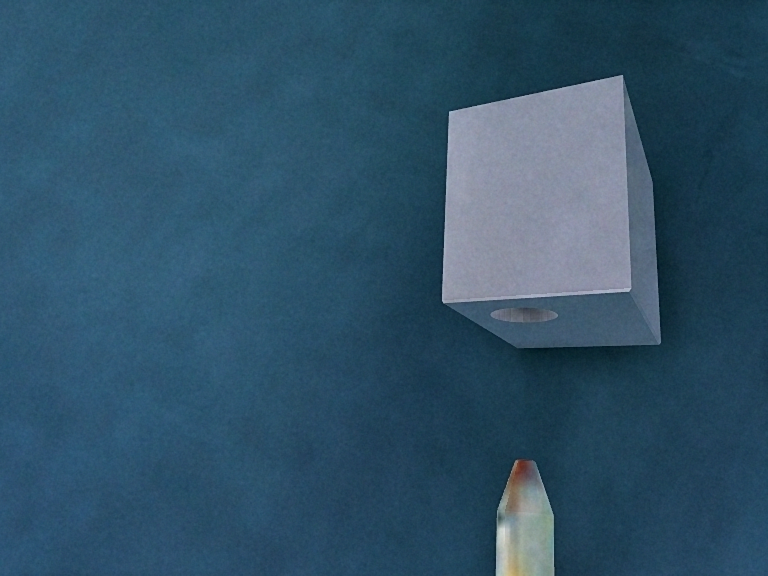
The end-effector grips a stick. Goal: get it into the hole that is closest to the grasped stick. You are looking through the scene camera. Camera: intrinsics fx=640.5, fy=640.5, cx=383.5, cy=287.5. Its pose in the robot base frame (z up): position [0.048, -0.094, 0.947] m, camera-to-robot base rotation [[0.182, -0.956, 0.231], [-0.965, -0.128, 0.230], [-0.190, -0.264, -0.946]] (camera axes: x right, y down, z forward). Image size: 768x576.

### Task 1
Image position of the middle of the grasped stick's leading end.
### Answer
(525, 460)
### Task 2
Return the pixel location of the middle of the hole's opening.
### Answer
(523, 315)
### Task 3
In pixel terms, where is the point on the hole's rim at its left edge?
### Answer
(490, 314)
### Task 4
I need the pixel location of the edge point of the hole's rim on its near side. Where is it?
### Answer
(523, 307)
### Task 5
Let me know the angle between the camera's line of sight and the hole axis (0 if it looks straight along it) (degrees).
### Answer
77°
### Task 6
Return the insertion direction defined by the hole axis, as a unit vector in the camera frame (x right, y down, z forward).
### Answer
[0.06, -0.96, 0.26]
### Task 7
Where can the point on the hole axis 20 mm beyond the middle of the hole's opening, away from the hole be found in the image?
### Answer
(523, 403)
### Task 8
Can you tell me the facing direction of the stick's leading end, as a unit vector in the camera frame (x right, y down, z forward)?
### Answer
[0.08, -0.94, 0.34]
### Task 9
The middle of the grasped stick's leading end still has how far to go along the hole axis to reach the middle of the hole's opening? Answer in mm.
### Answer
32.3 mm
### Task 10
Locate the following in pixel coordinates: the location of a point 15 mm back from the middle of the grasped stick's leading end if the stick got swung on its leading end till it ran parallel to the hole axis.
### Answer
(525, 534)
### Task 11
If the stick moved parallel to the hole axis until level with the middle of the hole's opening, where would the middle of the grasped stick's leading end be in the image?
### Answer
(525, 313)
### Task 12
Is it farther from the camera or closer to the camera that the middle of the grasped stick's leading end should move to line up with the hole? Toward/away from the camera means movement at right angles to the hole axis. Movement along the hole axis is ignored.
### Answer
farther
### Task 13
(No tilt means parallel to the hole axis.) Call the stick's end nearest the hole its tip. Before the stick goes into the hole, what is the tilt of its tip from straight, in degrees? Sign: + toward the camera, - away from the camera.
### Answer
-5°
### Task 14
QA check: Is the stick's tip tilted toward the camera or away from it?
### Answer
The tip is tilted 5° away from the camera.
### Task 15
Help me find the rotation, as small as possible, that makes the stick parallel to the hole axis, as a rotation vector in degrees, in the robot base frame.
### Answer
[1, -5, 0]
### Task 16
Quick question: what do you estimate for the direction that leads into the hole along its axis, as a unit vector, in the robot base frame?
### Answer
[0.99, 0.12, 0.00]
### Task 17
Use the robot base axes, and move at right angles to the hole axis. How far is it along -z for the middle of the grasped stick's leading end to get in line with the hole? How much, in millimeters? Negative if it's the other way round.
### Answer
1.7
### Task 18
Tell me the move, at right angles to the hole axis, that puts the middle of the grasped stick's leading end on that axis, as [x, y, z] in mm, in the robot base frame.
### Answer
[-0.1, 0.4, -1.7]
